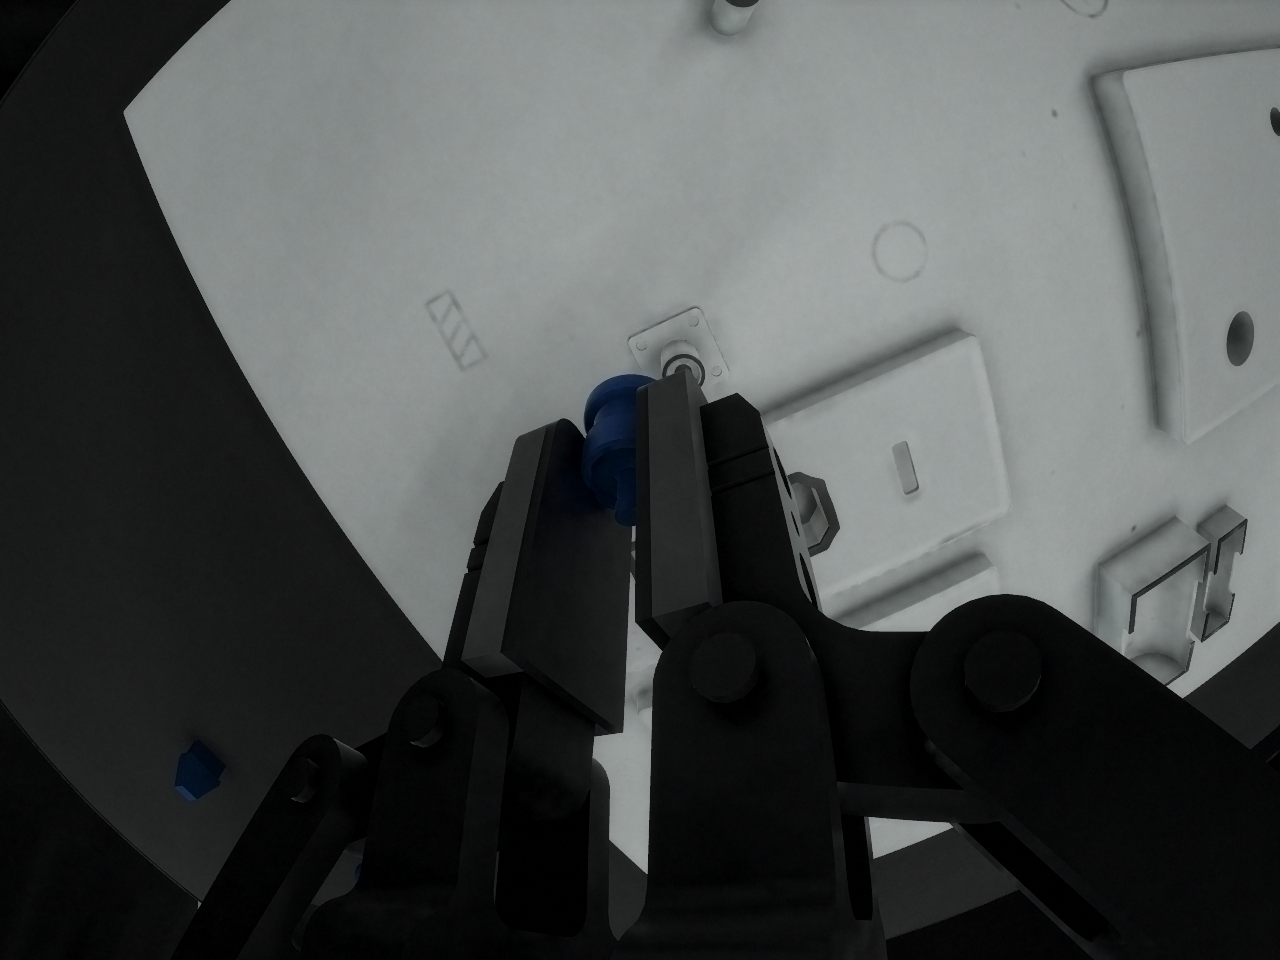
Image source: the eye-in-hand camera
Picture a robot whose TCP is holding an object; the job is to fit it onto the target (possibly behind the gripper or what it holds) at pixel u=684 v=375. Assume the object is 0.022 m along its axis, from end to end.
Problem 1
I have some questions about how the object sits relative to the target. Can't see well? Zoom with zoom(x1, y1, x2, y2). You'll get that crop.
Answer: zoom(510, 310, 810, 610)
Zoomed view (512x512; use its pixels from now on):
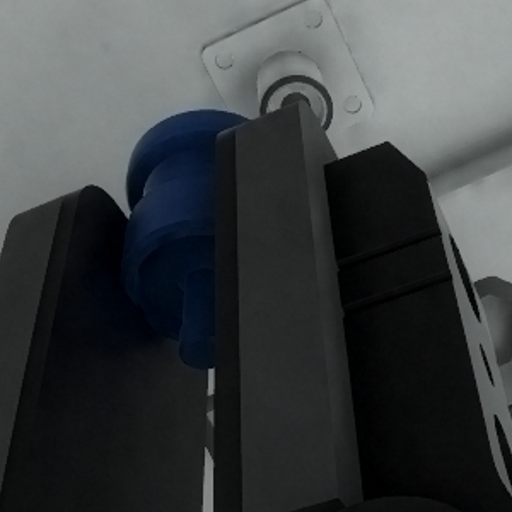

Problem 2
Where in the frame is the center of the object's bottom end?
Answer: (209, 174)

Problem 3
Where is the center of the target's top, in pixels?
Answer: (296, 111)

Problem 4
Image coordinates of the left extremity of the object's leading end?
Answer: (128, 173)

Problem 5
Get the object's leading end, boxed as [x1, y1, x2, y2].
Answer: [128, 106, 290, 236]

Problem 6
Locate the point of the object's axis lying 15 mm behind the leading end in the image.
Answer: (203, 288)

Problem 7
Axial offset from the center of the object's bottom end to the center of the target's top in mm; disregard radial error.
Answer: Can't tell exactly from nearly end-on: about 19 to 31 mm. A side view would help.

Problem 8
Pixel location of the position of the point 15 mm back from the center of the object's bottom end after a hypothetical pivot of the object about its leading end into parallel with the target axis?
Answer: (205, 235)

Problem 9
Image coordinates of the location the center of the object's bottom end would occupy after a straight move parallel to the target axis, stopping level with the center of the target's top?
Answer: (213, 104)

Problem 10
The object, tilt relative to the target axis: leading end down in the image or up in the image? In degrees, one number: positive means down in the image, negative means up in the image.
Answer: -18

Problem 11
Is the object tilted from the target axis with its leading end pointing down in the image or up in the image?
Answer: Up

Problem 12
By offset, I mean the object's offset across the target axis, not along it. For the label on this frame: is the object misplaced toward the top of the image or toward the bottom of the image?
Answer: Top

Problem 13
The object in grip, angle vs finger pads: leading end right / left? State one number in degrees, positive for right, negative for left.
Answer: 0

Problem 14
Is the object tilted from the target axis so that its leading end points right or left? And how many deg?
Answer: Right, 1°

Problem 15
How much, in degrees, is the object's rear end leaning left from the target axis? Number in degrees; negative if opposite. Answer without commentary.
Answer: 1
